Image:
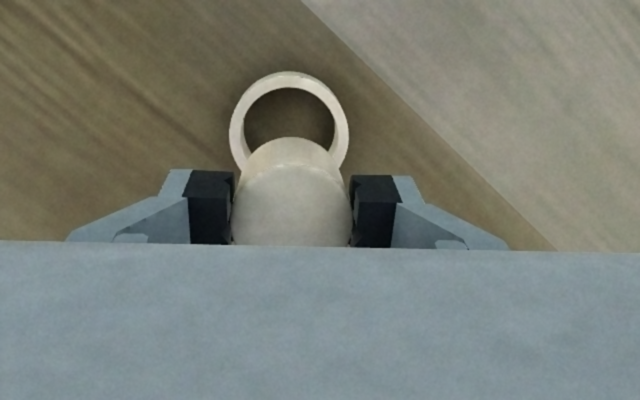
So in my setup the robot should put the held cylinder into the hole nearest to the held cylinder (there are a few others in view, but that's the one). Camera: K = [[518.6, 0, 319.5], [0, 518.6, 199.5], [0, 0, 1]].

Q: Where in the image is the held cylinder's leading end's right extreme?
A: (341, 185)
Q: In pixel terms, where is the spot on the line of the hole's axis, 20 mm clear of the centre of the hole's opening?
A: (288, 152)
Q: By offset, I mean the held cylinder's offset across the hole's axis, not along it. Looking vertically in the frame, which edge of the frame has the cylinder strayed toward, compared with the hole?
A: The bottom edge
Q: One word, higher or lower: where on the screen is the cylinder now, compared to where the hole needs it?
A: lower
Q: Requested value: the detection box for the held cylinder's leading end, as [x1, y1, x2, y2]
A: [239, 136, 341, 232]
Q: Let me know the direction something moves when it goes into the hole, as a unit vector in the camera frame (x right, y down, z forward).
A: [-0.05, -0.33, 0.94]
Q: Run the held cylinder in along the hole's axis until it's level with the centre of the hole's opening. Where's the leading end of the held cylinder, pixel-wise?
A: (291, 159)
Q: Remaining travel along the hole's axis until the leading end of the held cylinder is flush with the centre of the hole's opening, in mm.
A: Hard to tell when looking along the axis: roughly 13 to 32 mm. A look from the side would help.
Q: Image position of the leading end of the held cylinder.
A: (291, 186)
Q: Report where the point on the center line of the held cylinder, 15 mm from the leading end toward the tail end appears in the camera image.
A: (291, 203)
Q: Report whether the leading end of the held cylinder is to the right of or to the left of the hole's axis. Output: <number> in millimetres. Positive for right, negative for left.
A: 0.6
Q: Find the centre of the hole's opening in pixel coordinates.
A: (289, 137)
